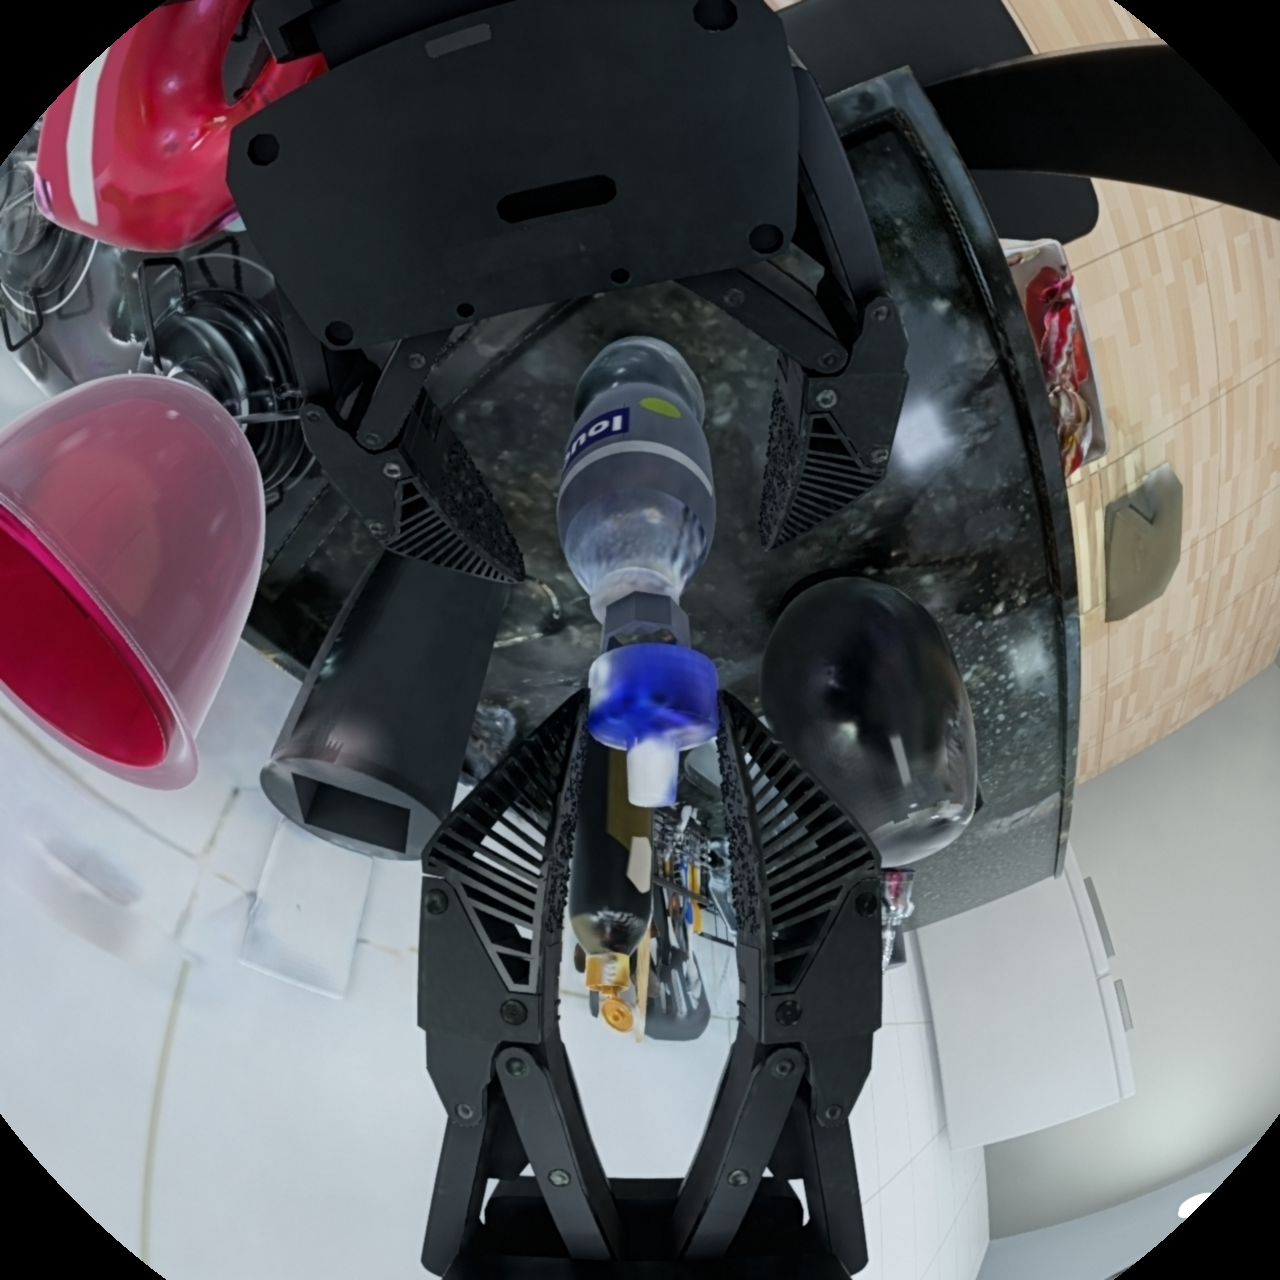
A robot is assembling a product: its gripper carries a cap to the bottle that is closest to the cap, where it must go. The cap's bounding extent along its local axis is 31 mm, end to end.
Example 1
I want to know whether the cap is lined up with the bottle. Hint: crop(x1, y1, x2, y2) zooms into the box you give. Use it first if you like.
crop(510, 520, 880, 890)
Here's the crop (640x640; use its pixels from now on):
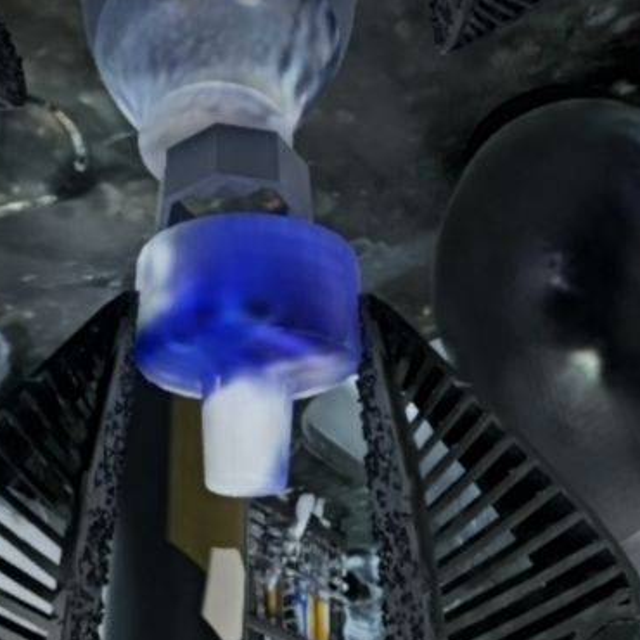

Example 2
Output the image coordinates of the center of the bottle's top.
[232, 231]

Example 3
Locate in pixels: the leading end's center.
[248, 264]

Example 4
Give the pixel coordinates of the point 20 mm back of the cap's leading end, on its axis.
[247, 405]

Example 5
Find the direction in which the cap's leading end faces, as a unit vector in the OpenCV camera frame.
[0.02, -0.87, 0.50]

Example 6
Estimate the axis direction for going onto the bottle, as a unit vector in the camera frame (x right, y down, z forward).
[0.01, -0.70, 0.72]

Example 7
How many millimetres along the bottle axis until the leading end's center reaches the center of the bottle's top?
14.4 mm

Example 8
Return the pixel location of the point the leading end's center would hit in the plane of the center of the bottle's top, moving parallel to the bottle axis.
[247, 192]

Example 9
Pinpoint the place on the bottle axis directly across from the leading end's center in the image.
[232, 304]

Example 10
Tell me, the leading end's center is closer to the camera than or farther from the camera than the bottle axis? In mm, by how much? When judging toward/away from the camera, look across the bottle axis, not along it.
8.3 mm closer

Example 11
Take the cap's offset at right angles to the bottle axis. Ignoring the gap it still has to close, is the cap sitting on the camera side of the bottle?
Yes

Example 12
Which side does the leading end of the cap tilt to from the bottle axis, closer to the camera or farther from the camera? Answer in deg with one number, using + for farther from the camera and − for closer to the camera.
-16

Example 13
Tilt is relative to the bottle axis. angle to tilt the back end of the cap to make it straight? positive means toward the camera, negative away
+16°
